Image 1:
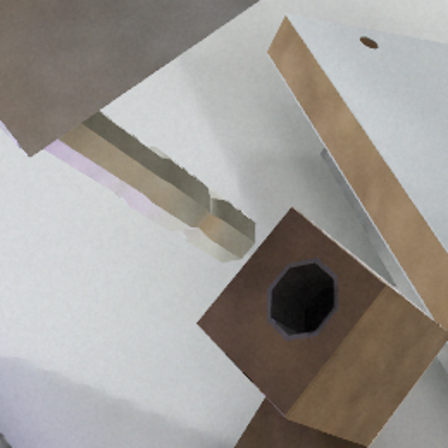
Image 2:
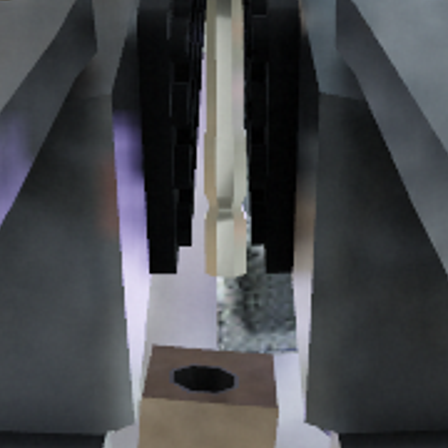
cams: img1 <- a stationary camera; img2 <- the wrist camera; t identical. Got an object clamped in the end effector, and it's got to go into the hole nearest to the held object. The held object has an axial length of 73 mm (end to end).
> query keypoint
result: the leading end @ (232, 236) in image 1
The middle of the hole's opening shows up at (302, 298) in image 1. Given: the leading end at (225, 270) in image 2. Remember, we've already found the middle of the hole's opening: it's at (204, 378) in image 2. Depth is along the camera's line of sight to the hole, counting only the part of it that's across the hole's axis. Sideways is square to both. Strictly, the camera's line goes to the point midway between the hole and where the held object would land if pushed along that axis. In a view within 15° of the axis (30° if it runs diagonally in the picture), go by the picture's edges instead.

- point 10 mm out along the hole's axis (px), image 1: (266, 276)
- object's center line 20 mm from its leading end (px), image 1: (142, 175)
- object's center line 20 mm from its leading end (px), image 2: (224, 135)
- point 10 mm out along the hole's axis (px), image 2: (209, 318)
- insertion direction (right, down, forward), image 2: [-0.09, 0.99, 0.15]
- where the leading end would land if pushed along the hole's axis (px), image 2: (215, 384)
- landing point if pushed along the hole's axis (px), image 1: (301, 281)
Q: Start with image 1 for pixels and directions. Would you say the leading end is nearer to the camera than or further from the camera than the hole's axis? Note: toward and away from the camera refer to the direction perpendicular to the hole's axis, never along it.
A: further
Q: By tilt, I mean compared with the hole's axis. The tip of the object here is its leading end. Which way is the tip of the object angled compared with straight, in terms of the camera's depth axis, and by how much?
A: Away from the camera, 5°
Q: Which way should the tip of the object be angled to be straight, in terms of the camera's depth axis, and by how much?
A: Toward the camera, 5°
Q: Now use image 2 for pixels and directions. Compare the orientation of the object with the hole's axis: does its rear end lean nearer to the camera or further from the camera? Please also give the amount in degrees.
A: 1° nearer
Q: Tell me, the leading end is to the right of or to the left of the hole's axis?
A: right
